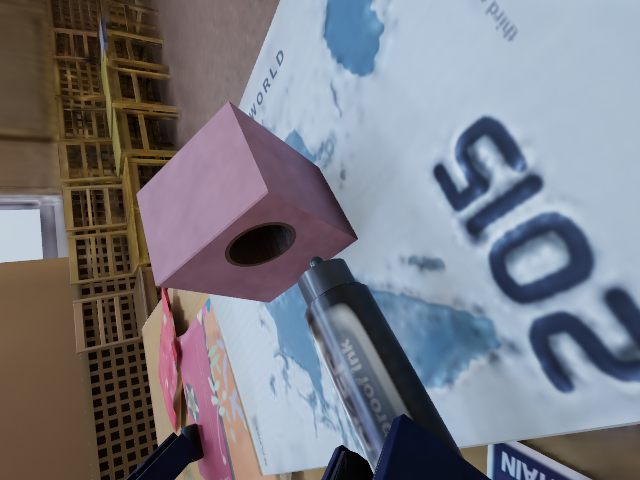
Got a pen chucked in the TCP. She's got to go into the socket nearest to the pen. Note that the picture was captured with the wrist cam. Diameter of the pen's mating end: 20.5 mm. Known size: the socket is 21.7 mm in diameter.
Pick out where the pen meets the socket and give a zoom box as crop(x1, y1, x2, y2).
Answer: crop(130, 100, 490, 460)
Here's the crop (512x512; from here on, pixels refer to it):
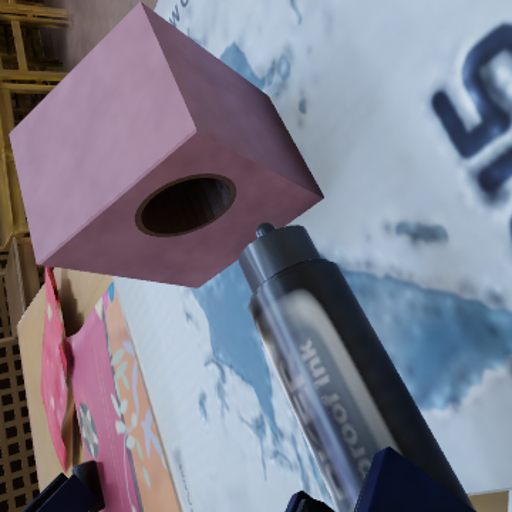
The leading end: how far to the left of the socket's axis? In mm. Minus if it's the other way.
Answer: -13.8
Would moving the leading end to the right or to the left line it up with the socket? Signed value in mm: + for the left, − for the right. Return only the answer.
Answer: 13.8
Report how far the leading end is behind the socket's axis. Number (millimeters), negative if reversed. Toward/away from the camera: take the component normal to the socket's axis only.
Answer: -4.2
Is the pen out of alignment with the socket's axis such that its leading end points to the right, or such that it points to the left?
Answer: left
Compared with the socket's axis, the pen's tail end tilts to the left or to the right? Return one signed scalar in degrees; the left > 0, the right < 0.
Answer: -2
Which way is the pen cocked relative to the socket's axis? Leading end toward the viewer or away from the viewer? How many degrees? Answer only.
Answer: toward, 2°
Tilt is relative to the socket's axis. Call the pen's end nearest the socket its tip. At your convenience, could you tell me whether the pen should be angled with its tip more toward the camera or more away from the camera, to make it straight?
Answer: Away
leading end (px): [261, 223]
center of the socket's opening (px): [187, 207]
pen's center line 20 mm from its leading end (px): [302, 305]
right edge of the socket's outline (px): [230, 189]
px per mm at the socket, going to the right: 4.3
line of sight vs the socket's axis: 59°
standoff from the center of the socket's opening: 13.7 mm
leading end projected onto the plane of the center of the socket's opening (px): [238, 175]
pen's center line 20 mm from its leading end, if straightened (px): [299, 305]
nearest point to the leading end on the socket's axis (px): [206, 256]
